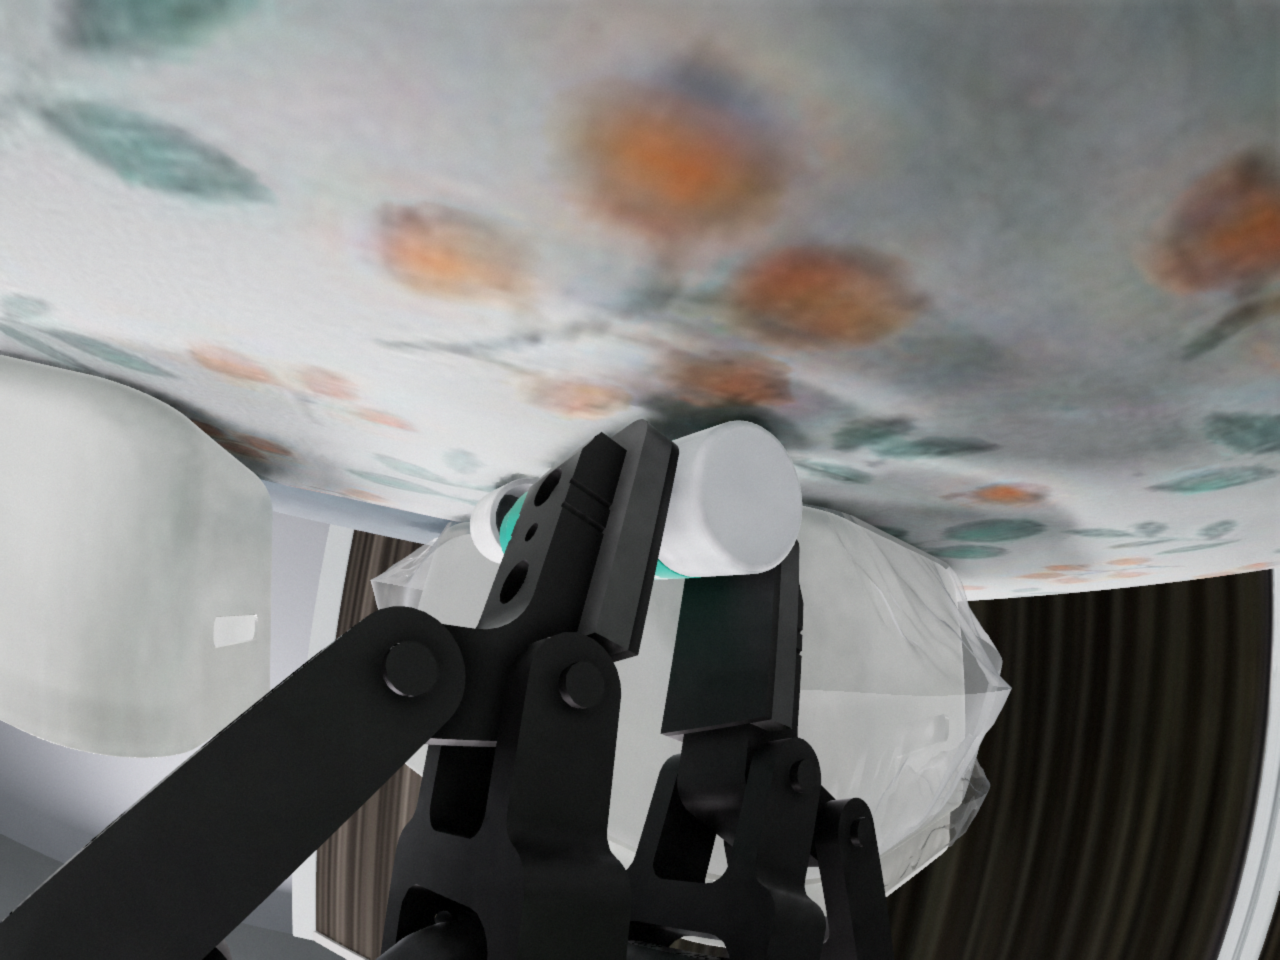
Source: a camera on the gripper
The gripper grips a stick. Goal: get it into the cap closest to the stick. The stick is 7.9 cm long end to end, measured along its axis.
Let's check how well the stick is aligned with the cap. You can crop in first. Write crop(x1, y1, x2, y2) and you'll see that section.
crop(450, 460, 630, 640)
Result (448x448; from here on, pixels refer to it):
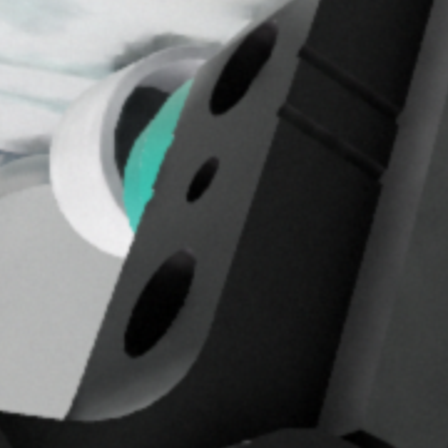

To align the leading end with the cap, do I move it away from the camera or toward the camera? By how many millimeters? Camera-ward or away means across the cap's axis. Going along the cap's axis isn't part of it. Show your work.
Leading end at (208, 192), cap at (200, 147)
Gap along the axis ≈ 14.4 mm
Pushed straight in, it lands at (165, 201)
Its miss has a component of 46.8 px toward the camera
Scale that way ≈ 8.24 px/mm
Offset = 46.8 / 8.24 = 5.7 mm
Answer: away, 5.7 mm

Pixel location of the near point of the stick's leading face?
(125, 214)

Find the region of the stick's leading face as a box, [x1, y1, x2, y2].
[122, 101, 289, 285]

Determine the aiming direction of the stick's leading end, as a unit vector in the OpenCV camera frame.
[-0.57, 0.16, 0.81]

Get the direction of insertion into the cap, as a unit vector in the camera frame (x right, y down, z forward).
[-0.49, 0.16, 0.86]
